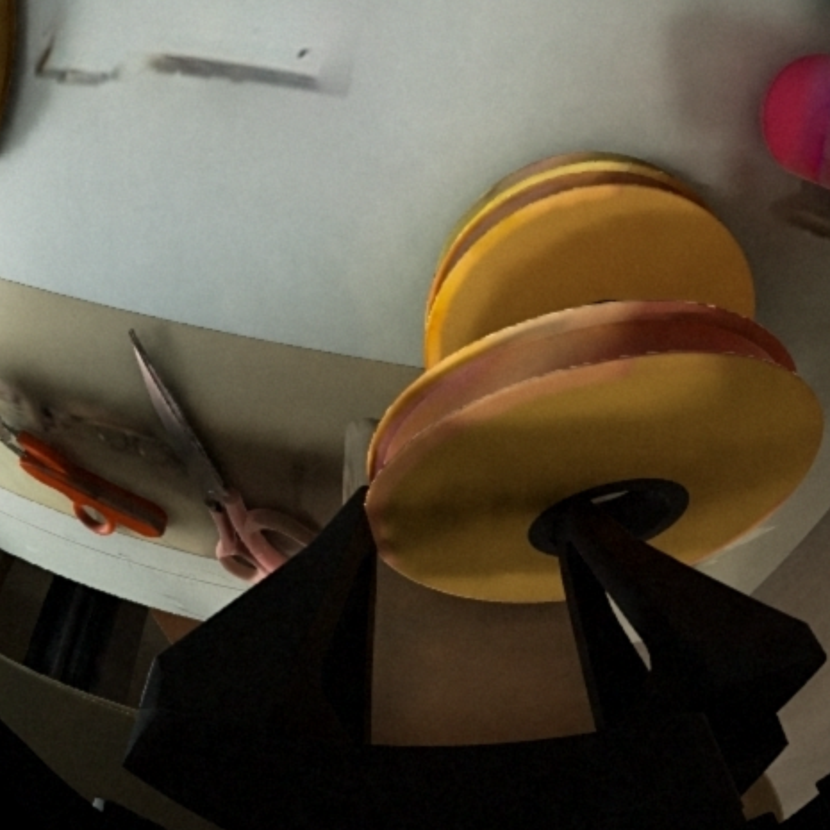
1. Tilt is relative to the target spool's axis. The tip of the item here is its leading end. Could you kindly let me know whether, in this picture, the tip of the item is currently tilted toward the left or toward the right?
The tip is tilted toward the right.
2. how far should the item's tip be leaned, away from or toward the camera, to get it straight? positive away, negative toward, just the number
+8°
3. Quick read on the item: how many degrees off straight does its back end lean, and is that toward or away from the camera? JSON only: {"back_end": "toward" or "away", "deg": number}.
{"back_end": "away", "deg": 8}
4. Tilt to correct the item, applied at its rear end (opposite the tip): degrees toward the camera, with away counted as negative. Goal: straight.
8°
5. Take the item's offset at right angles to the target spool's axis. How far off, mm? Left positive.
16 mm
